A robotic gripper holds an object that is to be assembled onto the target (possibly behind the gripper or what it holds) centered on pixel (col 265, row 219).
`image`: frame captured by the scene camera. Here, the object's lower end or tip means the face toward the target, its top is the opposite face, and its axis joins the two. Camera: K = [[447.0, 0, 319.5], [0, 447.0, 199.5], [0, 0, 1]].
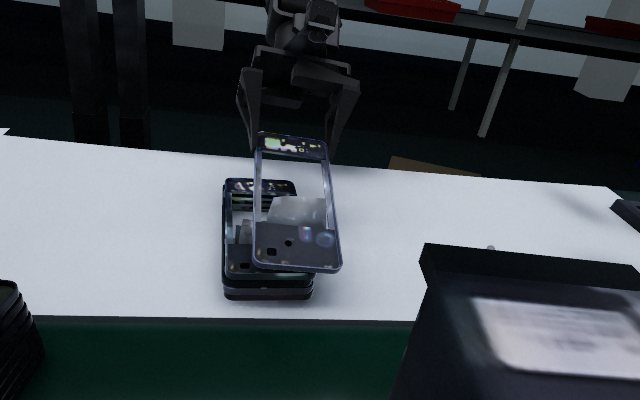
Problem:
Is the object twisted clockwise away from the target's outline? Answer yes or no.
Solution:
Yes
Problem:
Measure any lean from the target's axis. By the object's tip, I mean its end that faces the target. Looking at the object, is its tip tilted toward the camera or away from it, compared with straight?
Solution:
away
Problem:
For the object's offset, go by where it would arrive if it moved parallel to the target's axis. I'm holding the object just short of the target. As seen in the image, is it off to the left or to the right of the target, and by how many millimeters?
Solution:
To the right, 24.3 mm
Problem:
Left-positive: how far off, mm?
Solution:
-24.3 mm
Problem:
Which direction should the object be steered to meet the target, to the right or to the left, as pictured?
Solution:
It should be steered to the left.
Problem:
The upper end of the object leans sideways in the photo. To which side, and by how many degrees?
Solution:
Right, 6.4°
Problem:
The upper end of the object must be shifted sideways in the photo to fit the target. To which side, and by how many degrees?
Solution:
Left, 6.4°
